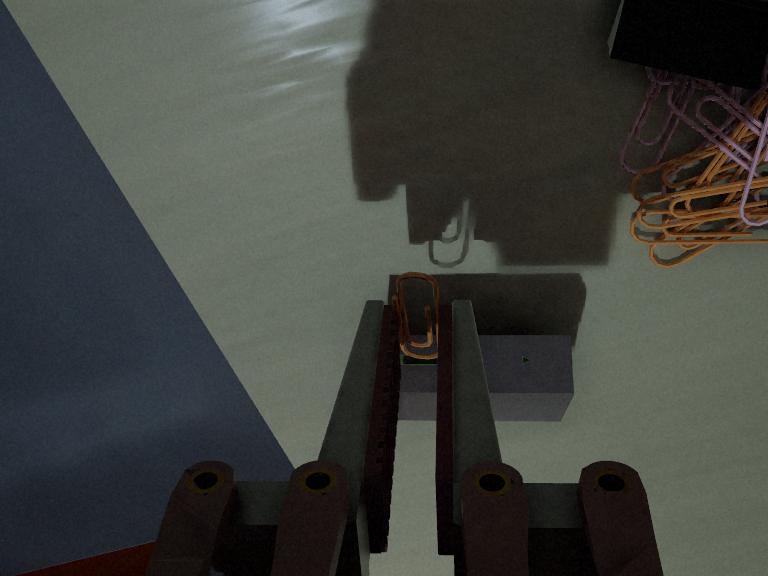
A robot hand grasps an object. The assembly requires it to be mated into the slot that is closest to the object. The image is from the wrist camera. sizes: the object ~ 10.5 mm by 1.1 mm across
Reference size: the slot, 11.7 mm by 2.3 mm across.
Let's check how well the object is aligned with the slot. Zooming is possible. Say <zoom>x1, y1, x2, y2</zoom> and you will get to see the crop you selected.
<zoom>360, 280, 470, 390</zoom>
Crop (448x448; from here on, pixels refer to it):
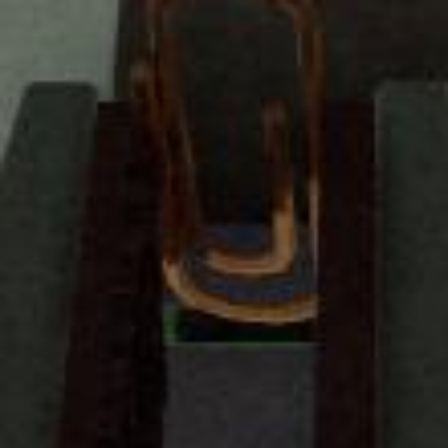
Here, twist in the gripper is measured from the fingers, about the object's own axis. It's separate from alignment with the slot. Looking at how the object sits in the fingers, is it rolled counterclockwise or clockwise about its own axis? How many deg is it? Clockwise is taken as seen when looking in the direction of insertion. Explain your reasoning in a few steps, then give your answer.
Across its leading end, its midline runs from [196, 308] to [313, 320]
Square in the fingers, that would run from [196, 315] to [313, 314]
So it's rolled about 7° clockwise
So: Clockwise, 7°
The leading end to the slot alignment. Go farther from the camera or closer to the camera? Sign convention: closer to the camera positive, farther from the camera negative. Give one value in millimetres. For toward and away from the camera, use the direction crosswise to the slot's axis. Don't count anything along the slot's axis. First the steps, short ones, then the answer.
Leading end at [254, 314], slot at [263, 325]
Gap along the axis ≈ 5.2 mm
Pushed straight in, it lands at [257, 338]
Its miss has a component of 12.5 px closer to the camera
Scale that way ≈ 15.23 px/mm
Offset = 12.5 / 15.23 = 0.8 mm
So: -0.8
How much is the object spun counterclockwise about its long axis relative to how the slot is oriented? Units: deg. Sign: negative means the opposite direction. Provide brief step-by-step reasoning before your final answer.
Across its leading end, its midline runs from [196, 308] to [313, 320]
Matched to the slot, that would run from [196, 314] to [313, 314]
So it's rolled about 6° clockwise
So: -6
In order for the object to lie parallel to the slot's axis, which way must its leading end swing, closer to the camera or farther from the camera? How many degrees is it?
Farther, 4°
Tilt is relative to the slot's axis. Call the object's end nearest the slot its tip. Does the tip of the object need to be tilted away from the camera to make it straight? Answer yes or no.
yes
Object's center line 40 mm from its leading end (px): [221, 35]
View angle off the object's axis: 21°
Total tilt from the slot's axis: 4°
